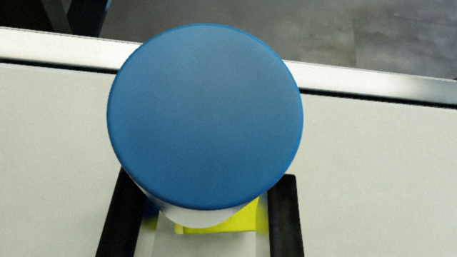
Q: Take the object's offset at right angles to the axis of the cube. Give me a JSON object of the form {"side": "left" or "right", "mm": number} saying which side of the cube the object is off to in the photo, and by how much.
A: {"side": "left", "mm": 9}
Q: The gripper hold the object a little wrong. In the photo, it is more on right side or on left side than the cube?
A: Left side
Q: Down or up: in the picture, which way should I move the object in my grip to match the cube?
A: down
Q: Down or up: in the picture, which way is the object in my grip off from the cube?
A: up
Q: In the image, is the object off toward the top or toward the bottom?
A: Top
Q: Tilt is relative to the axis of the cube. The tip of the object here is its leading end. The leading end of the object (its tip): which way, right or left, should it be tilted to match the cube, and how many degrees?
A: Left, 7.1°
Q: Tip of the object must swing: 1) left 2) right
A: 1
